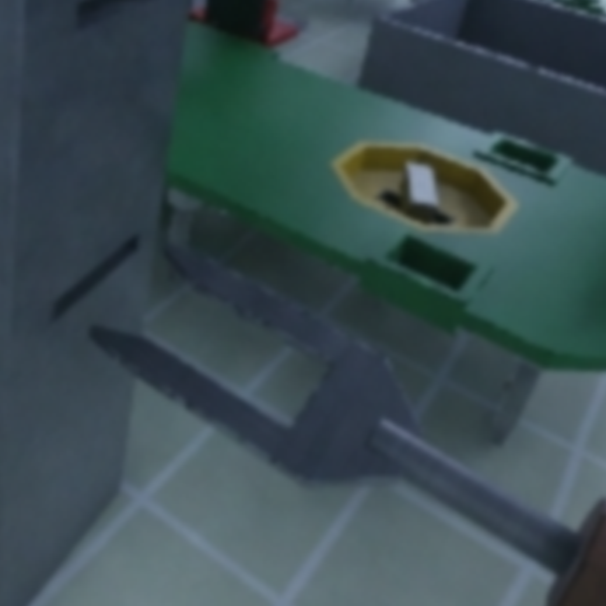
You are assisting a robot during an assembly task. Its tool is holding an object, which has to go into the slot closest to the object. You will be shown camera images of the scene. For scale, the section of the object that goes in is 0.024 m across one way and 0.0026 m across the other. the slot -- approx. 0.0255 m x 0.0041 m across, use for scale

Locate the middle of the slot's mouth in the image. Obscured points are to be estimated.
[98, 274]
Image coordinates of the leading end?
[129, 287]
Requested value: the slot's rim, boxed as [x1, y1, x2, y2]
[53, 232, 138, 321]
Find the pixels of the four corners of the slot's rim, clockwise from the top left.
[55, 301], [138, 232], [135, 250], [53, 321]
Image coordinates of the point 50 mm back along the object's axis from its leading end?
[404, 455]
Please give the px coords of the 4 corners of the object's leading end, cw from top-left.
[167, 239], [168, 248], [88, 338], [86, 330]
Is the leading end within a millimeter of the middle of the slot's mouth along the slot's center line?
no
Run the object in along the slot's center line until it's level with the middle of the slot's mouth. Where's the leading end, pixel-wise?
[99, 273]
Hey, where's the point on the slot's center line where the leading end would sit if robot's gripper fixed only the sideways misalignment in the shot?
[128, 288]
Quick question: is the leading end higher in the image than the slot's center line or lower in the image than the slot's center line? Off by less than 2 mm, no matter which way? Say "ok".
ok
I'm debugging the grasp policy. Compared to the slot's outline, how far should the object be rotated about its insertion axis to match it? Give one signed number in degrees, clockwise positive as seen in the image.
21°
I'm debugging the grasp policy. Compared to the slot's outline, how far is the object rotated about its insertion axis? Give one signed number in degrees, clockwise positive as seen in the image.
-21°
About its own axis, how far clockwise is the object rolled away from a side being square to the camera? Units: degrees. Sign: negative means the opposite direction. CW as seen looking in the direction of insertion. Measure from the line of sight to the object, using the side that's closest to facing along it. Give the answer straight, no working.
+25
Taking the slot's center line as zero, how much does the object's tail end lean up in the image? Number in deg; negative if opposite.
-5
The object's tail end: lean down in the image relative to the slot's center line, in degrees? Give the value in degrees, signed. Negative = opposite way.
+5
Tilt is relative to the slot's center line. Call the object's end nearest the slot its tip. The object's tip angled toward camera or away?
away
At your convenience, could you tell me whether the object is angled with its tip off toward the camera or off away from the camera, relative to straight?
Away
